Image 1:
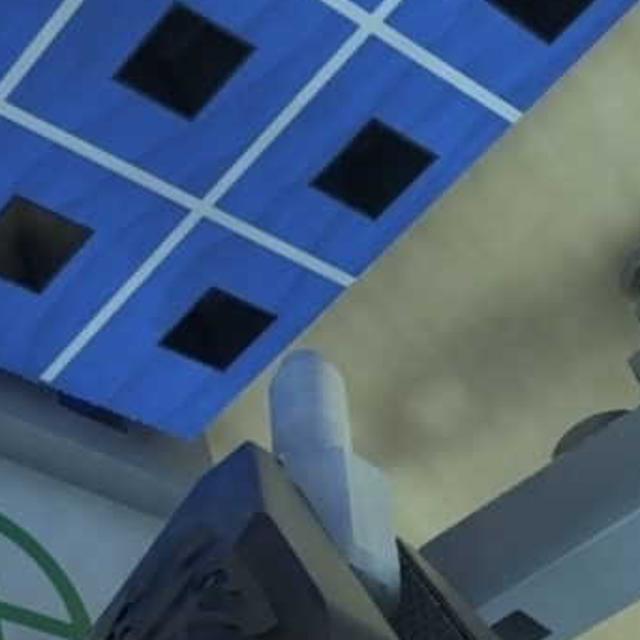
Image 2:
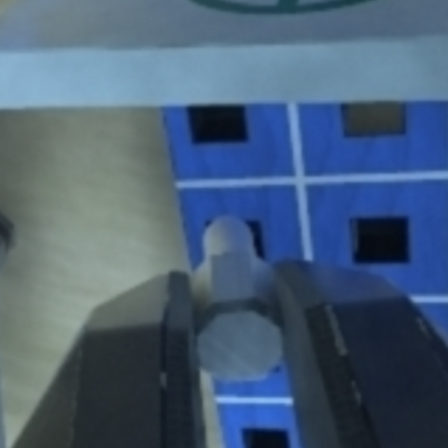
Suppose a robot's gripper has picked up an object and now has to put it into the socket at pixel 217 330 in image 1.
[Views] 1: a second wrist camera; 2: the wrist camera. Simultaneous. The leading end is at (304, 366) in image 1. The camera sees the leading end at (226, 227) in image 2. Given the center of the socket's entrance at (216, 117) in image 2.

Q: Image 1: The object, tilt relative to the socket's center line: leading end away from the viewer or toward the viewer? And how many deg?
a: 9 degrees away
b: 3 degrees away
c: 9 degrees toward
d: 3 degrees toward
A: a
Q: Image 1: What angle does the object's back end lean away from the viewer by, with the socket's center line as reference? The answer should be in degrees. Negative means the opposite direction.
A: -9
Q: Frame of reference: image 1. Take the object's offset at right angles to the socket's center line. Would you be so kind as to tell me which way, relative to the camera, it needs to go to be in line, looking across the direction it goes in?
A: Away from the camera
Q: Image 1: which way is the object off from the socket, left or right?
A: right
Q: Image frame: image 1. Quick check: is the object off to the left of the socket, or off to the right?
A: It's off to the right.
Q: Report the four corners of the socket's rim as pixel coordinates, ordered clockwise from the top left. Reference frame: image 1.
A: (212, 289), (274, 317), (222, 369), (160, 343)
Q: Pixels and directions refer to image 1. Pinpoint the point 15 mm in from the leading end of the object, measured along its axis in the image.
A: (315, 490)
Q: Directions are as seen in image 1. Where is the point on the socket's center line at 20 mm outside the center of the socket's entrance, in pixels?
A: (268, 490)
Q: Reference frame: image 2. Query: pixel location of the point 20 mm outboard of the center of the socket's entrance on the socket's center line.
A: (189, 186)
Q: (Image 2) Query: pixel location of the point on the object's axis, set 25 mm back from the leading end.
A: (238, 336)
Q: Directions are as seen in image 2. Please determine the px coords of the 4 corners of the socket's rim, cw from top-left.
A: (186, 93), (240, 90), (247, 140), (194, 142)
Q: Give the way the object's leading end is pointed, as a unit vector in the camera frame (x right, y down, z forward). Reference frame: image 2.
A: [-0.01, -0.46, 0.89]
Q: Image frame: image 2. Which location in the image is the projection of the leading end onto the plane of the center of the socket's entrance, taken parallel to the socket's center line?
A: (242, 175)
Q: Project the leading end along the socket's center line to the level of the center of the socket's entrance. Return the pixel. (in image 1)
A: (263, 252)
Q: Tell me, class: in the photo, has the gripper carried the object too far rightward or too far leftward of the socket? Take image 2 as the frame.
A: It has carried it too far rightward.
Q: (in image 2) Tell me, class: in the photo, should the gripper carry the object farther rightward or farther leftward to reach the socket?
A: It should carry it farther leftward.
